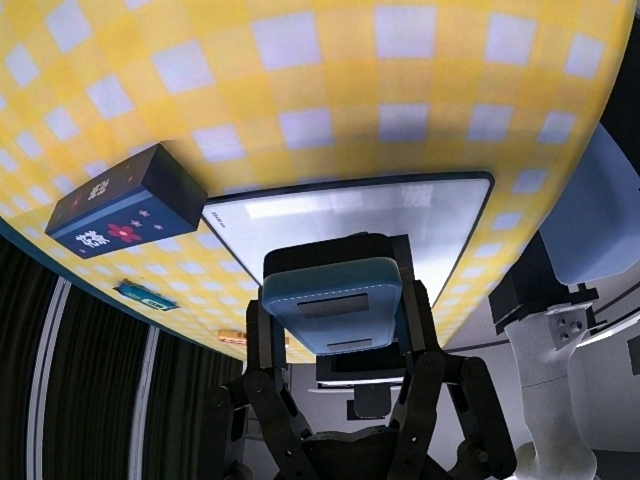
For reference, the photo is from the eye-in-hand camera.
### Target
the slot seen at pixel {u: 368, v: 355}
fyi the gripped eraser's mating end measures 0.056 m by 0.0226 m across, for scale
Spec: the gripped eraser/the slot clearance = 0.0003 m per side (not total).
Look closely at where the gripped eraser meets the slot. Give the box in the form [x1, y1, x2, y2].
[250, 250, 480, 480]
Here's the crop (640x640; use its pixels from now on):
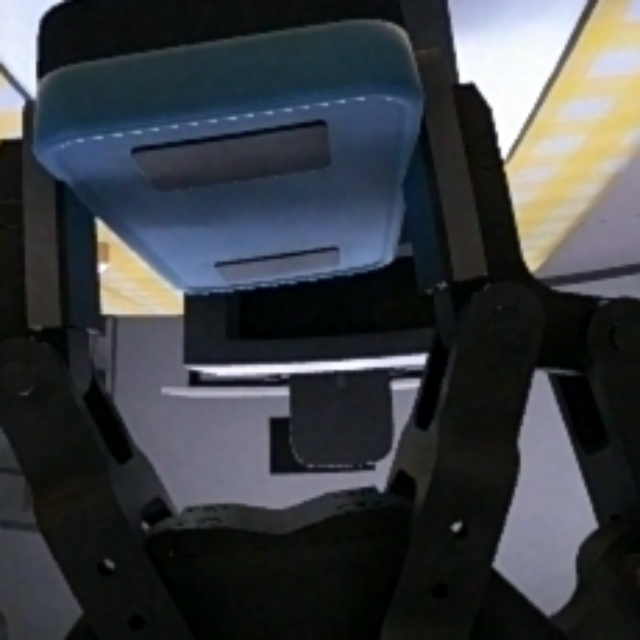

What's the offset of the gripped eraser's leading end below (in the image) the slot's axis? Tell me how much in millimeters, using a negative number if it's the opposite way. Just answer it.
-13.2

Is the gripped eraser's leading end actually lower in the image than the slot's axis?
no

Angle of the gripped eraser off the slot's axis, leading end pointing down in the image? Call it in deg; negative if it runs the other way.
2

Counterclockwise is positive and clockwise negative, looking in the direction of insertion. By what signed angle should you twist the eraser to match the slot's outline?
-5°

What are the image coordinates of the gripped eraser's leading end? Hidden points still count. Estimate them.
[281, 242]

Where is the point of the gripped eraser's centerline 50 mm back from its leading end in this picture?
[260, 183]

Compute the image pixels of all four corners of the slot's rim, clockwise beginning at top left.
[225, 258], [434, 240], [441, 326], [225, 341]

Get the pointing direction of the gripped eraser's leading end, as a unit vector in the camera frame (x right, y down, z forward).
[0.18, 0.54, 0.82]

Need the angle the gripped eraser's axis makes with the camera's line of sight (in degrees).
15 degrees

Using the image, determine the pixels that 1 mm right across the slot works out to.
3.8

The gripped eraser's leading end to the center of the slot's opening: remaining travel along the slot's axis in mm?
Can't tell exactly from nearly end-on: roughly 0 to 19 mm. A look from the side would settle it.

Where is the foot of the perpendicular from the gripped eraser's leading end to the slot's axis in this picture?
[327, 288]

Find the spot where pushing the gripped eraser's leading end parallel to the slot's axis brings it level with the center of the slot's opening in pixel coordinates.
[286, 249]

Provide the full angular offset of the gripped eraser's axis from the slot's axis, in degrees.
5 degrees
